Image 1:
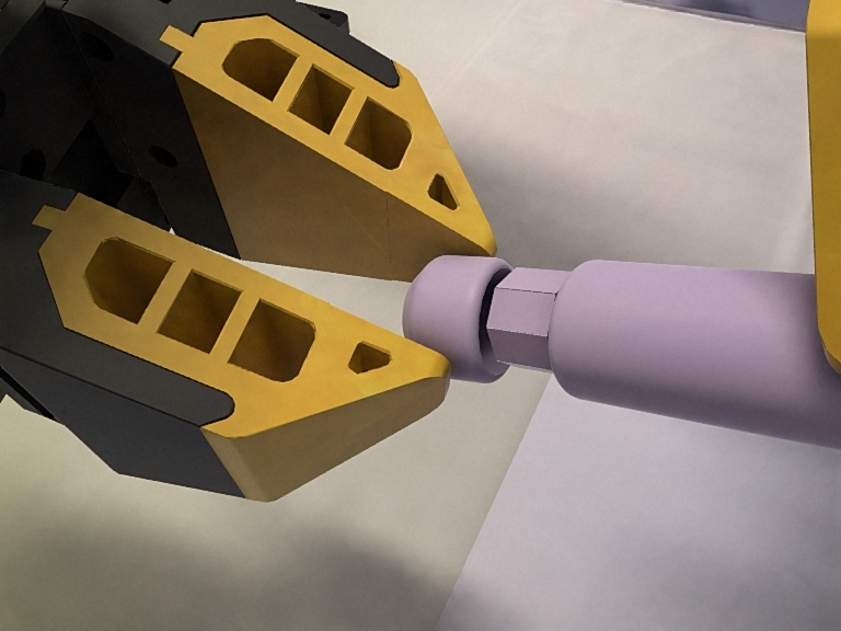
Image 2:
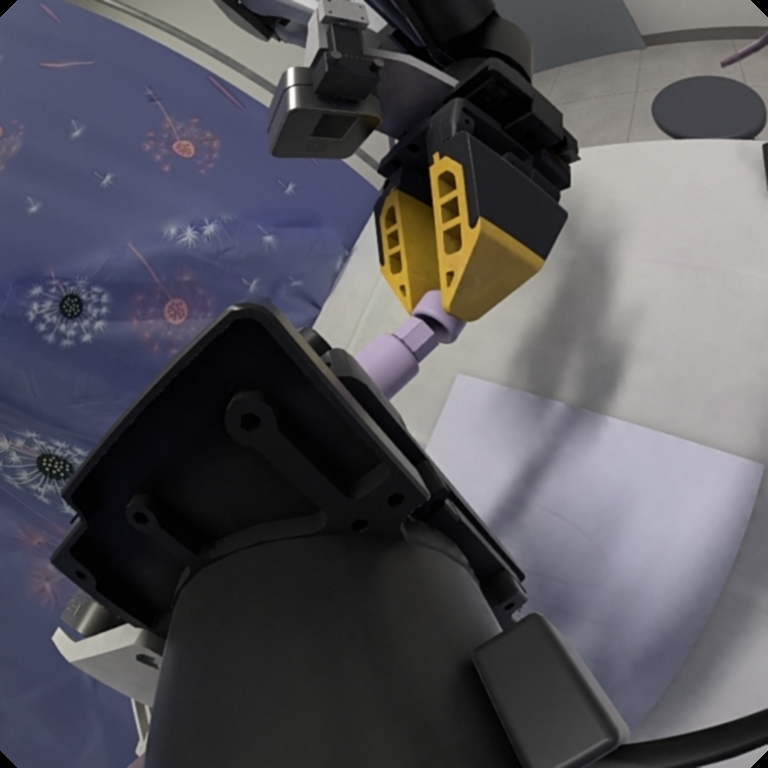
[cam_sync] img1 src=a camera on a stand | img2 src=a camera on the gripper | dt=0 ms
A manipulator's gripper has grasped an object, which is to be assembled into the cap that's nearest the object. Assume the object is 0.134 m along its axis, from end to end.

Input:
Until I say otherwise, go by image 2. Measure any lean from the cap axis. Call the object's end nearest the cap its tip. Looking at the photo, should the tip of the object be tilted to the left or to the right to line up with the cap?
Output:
To the left.
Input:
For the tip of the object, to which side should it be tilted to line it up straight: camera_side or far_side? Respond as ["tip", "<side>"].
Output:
["tip", "far_side"]
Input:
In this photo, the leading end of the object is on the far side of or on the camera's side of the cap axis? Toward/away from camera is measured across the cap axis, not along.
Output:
Camera's side
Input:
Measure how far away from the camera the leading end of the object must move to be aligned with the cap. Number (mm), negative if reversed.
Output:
0.6
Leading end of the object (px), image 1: [517, 317]
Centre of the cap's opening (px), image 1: [501, 321]
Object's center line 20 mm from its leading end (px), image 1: [627, 332]
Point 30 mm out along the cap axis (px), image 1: [682, 338]
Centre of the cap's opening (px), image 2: [432, 328]
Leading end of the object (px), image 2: [423, 332]
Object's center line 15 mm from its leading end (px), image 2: [397, 355]
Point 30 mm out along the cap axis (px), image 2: [392, 387]
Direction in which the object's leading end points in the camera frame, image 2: [0.72, -0.67, 0.18]
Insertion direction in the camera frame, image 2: [0.55, -0.80, 0.24]
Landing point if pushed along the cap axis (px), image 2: [428, 325]
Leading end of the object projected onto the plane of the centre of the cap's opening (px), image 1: [496, 316]
